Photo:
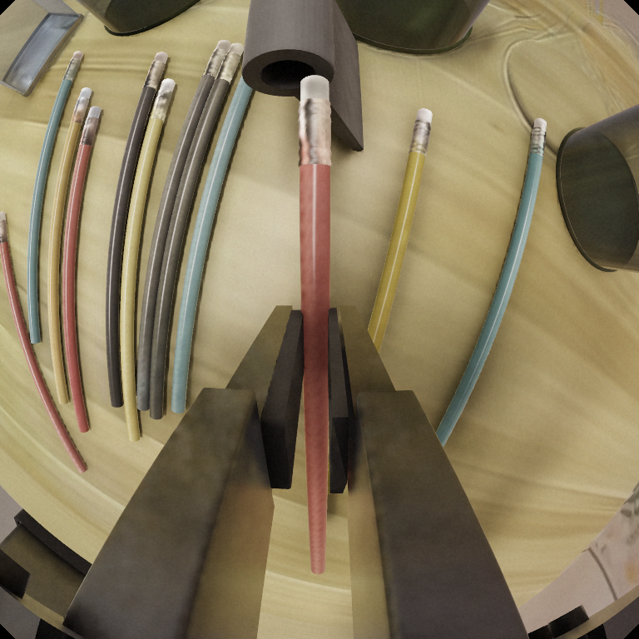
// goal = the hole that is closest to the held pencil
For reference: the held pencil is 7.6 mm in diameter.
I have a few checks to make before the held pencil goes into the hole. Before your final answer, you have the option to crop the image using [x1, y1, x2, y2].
[200, 20, 400, 220]
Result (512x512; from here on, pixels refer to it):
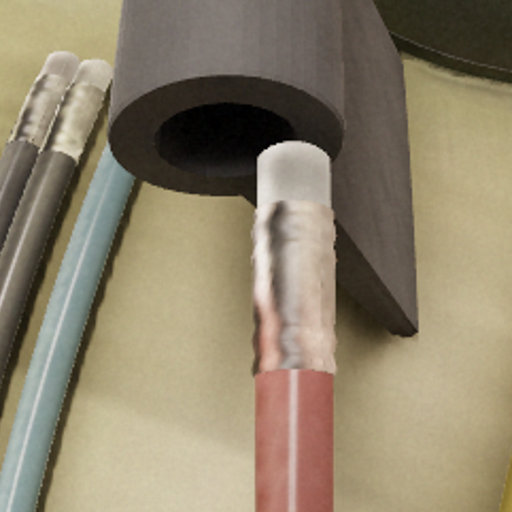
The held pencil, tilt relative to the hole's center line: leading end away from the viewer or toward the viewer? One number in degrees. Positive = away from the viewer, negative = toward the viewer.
-6
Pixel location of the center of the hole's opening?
(225, 142)
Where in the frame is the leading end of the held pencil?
(293, 153)
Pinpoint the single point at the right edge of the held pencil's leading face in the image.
(330, 154)
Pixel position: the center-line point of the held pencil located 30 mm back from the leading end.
(294, 453)
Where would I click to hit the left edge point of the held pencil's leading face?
(257, 153)
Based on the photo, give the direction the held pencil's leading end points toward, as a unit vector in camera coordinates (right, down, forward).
[0.00, -0.95, -0.30]
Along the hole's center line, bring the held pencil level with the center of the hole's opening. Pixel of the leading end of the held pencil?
(293, 143)
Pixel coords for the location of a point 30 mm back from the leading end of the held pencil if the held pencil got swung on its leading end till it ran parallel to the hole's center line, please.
(295, 447)
